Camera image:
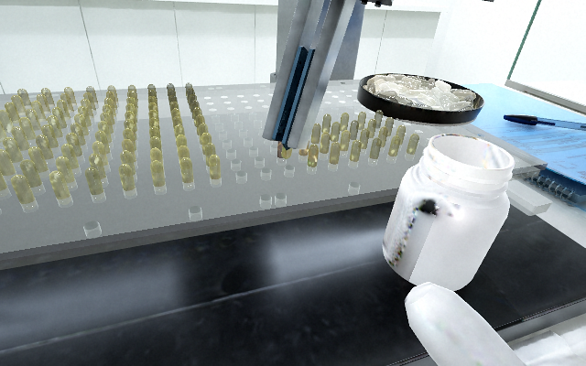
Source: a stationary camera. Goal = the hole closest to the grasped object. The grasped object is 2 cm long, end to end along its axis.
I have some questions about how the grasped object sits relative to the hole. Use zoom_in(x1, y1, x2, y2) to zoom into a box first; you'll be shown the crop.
zoom_in(230, 120, 330, 220)
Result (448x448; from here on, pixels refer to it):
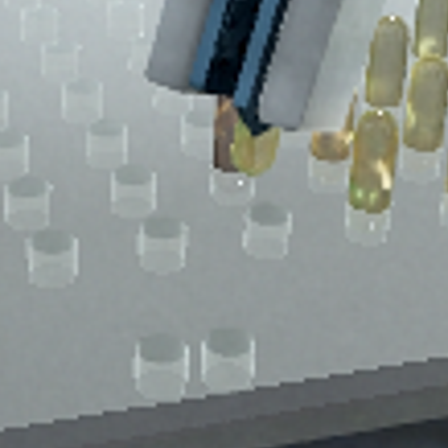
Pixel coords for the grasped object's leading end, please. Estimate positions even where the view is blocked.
(249, 174)
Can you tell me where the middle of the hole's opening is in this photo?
(268, 214)
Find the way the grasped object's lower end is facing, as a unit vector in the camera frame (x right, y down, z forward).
[-0.19, 0.88, 0.44]
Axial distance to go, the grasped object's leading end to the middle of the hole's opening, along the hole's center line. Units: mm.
6.4 mm
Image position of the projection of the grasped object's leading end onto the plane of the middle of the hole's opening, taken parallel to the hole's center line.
(246, 214)
